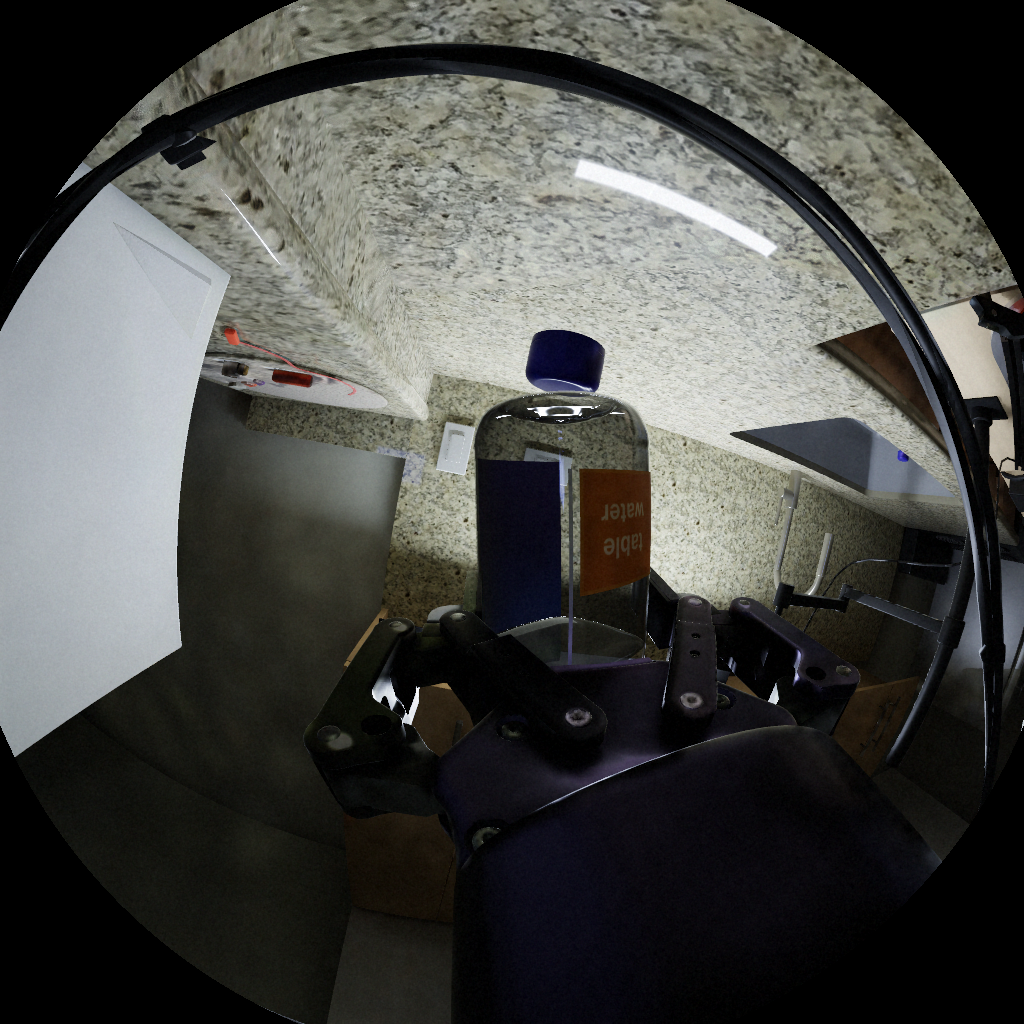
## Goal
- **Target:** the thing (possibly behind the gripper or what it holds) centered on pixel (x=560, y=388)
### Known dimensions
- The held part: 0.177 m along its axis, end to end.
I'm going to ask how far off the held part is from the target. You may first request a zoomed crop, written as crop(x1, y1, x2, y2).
crop(340, 320, 690, 670)
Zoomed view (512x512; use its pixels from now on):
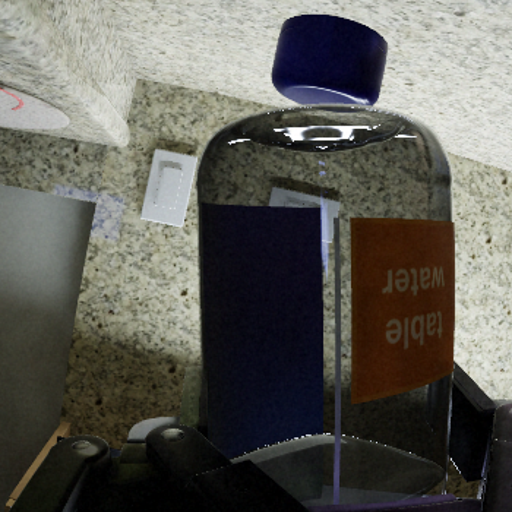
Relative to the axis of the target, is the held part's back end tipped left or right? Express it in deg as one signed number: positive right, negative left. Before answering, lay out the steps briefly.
Leading end at [323, 125]
50 mm back along its center line: [327, 308]
If it were straight, that would be at [285, 304]
The difference has a component of 41.8 px right
At about 3.67 px/mm, that's 41.8 / 3.67 = 11.4 mm
Its back end leans asin(11.4 / 50) = 13° that way, so its leading end points left
Answer: 13
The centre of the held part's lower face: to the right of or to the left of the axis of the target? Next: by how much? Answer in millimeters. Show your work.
Leading end at [323, 125], target at [322, 100]
Gap along the axis ≈ 7.1 mm
Pushed straight on, it lands at [327, 101]
Its miss has a component of 6.1 px right
Scale that way ≈ 3.63 px/mm
Offset = 6.1 / 3.63 = 1.7 mm
Answer: 1.7 mm right
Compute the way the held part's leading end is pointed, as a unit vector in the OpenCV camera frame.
[-0.02, -1.00, -0.06]
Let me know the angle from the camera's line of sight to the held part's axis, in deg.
78
